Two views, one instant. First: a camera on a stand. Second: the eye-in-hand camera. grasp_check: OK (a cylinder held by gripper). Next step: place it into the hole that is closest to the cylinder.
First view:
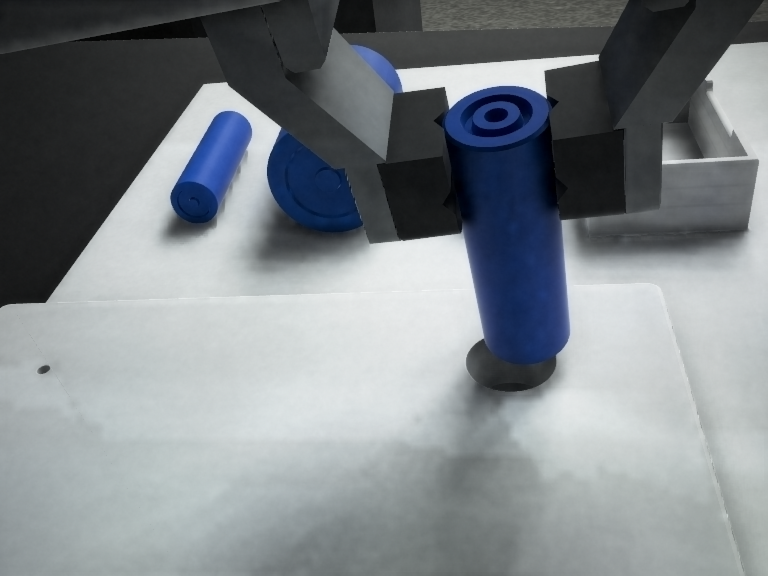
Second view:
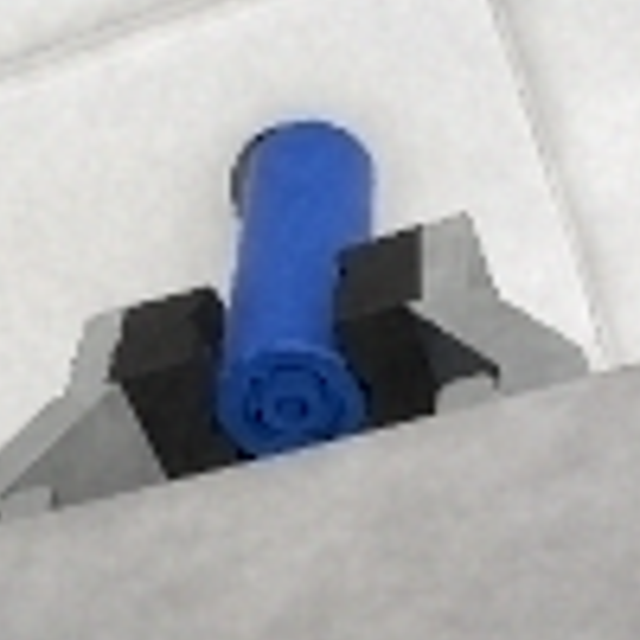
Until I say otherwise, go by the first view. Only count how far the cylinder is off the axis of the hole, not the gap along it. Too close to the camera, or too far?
Too far.

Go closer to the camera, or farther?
Closer.

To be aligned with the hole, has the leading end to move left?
Yes

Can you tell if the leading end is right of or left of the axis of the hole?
Right

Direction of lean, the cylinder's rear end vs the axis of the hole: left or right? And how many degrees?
Left, 5°

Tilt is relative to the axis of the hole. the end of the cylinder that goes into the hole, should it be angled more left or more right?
left

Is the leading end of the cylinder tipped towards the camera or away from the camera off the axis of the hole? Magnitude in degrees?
Away, 10°

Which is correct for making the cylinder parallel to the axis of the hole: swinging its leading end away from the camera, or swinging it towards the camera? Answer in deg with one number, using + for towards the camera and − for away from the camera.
10
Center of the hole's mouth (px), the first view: (510, 360)
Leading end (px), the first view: (526, 332)
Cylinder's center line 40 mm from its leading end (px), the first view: (503, 165)
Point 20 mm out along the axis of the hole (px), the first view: (507, 274)
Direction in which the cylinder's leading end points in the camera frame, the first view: [0.22, 0.68, 0.70]
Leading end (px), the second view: (311, 175)
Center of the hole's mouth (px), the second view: (295, 186)
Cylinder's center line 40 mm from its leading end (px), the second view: (296, 357)
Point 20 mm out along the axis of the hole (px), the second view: (290, 240)
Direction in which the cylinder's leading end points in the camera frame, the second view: [0.07, -0.53, 0.85]
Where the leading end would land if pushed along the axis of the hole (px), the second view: (312, 163)
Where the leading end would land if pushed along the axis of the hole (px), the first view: (527, 352)
